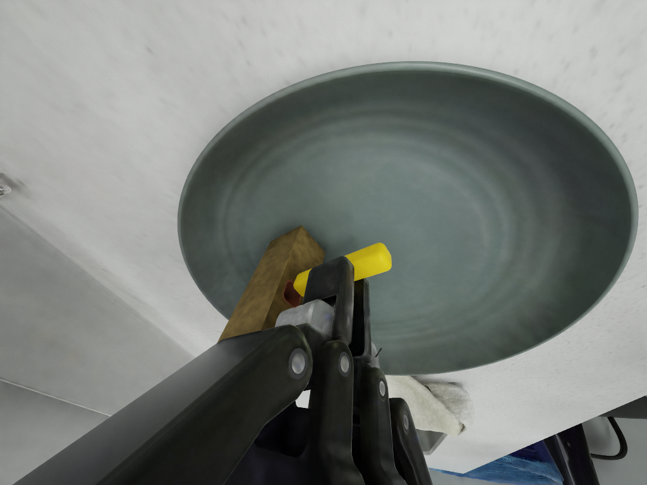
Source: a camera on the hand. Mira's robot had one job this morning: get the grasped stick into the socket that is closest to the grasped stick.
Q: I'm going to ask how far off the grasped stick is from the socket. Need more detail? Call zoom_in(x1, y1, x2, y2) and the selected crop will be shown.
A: zoom_in(250, 250, 350, 350)
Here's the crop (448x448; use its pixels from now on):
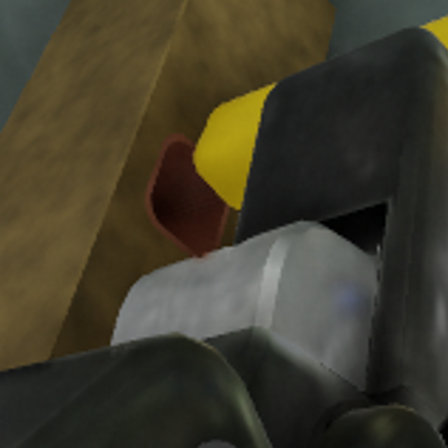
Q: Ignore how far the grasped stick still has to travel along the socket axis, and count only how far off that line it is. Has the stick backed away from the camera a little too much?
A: Yes
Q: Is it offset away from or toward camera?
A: Away
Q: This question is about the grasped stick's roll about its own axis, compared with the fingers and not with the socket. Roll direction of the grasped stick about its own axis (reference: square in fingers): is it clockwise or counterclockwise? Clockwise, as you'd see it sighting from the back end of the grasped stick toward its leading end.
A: clockwise
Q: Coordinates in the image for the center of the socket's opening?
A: (190, 196)
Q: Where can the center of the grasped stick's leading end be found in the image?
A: (219, 161)
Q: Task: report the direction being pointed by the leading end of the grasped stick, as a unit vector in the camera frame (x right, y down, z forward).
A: [-0.80, 0.36, 0.48]
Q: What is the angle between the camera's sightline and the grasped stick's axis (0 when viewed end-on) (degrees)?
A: 51 degrees
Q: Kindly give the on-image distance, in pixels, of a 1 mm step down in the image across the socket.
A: 8.3
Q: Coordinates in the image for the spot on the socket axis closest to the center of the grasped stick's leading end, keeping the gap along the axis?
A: (207, 191)
